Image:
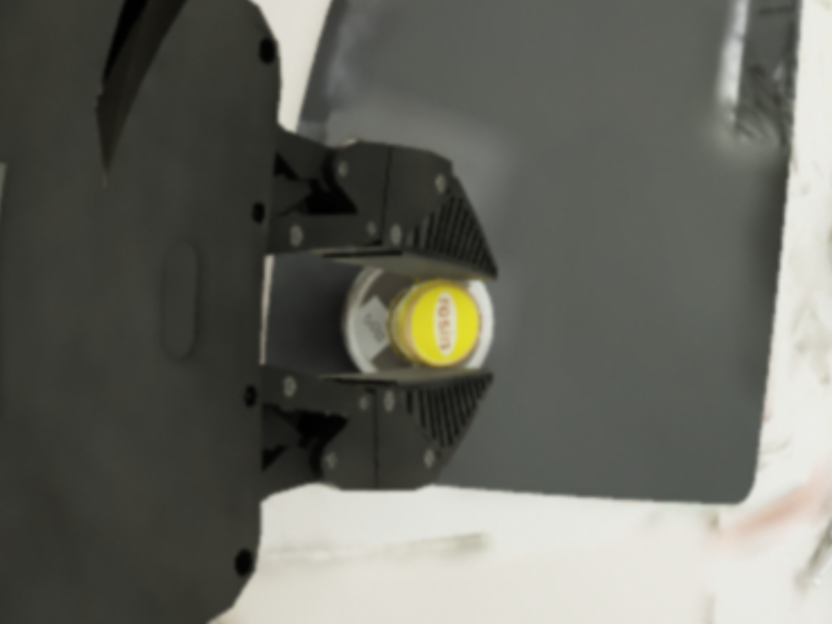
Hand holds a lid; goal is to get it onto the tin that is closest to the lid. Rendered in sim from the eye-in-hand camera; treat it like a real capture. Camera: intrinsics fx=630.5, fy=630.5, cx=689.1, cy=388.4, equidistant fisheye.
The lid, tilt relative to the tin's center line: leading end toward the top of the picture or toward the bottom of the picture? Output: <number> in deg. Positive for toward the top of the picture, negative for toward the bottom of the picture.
0
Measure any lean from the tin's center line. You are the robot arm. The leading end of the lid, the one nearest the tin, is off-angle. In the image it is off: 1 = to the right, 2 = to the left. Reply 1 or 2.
2
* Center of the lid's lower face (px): [435, 323]
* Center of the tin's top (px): [430, 324]
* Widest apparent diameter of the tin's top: 76 px
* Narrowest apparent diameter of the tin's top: 71 px
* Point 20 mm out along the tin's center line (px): [444, 326]
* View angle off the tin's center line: 13°
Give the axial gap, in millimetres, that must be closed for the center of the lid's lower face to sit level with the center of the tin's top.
Hard to tell when looking along the axis: about 0 to 10 mm. A side view would help.
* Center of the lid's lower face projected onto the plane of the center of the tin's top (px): [431, 323]
